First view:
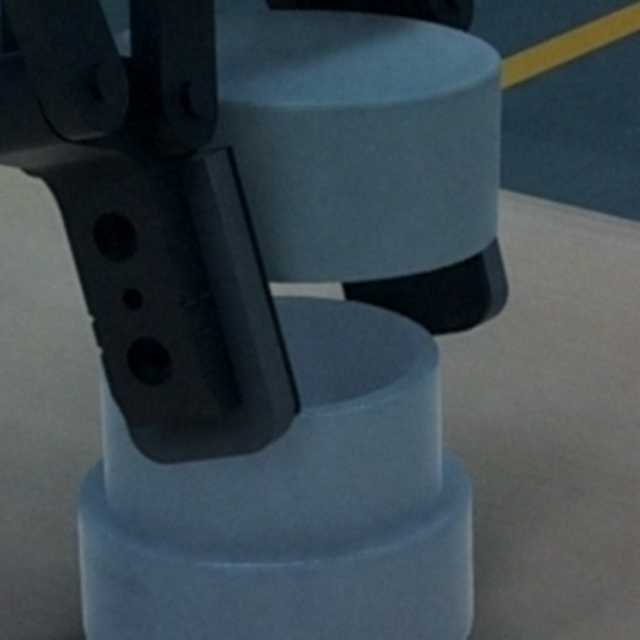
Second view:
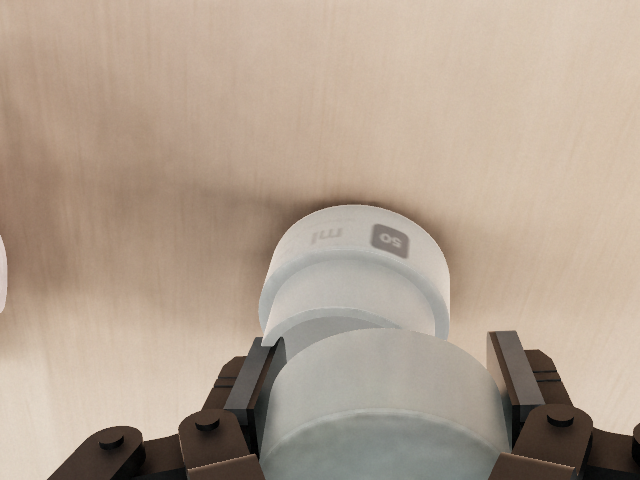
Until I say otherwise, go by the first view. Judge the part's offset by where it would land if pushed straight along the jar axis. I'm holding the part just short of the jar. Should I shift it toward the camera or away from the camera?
I should shift it toward the camera.
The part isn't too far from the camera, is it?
Yes, it is.
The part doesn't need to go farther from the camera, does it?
No, it doesn't.
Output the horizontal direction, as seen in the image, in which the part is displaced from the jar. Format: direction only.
right
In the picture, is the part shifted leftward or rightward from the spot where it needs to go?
It's shifted rightward.
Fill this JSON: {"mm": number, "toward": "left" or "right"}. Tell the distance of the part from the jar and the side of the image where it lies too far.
{"mm": 3.7, "toward": "right"}
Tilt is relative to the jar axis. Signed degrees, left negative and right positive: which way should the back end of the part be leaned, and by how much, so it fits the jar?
-2°
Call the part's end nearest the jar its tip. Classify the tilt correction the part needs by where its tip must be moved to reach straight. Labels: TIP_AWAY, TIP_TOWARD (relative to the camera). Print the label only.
TIP_AWAY
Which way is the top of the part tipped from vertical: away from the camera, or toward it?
away
